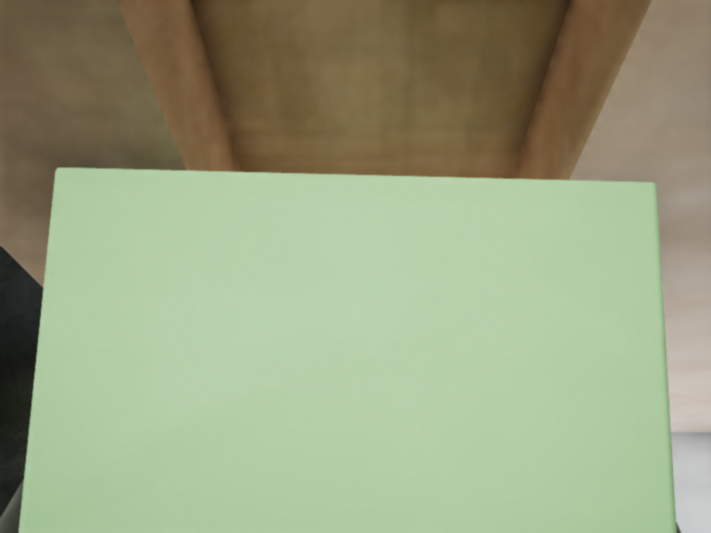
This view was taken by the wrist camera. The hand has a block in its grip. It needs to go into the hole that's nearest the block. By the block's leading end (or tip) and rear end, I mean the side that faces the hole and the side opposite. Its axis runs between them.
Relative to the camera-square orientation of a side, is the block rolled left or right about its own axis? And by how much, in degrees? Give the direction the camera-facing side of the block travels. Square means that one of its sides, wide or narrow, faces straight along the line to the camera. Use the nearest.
0°
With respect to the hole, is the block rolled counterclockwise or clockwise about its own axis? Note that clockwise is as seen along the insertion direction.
Clockwise
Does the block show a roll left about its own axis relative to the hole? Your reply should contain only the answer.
No
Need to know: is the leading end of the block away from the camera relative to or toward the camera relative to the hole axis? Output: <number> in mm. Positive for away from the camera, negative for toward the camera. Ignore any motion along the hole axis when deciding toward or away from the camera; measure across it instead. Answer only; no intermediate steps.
+2.3
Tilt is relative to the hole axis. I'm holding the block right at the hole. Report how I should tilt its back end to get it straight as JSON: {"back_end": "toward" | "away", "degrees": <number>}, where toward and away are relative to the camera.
{"back_end": "toward", "degrees": 10}
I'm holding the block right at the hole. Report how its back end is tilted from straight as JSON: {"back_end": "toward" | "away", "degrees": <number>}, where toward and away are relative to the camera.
{"back_end": "away", "degrees": 10}
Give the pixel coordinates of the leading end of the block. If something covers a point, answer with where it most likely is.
[351, 287]
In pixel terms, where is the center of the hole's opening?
[378, 195]
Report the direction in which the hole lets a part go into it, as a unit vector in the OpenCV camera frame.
[0.01, -0.92, 0.38]
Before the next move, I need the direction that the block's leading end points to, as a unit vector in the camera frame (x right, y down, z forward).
[0.02, -0.98, 0.21]
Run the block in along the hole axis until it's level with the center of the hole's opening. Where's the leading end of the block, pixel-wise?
[352, 206]
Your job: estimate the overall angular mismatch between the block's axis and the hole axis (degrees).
10°
